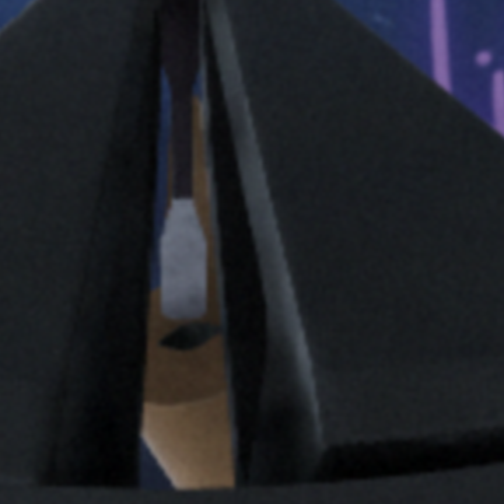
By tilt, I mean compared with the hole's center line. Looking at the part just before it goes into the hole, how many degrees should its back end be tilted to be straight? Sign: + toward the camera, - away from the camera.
-10°
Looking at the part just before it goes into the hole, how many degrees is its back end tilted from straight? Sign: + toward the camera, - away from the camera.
+10°
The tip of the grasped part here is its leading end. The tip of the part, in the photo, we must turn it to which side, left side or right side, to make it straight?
right
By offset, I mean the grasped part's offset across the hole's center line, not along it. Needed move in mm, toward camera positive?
2.1 mm
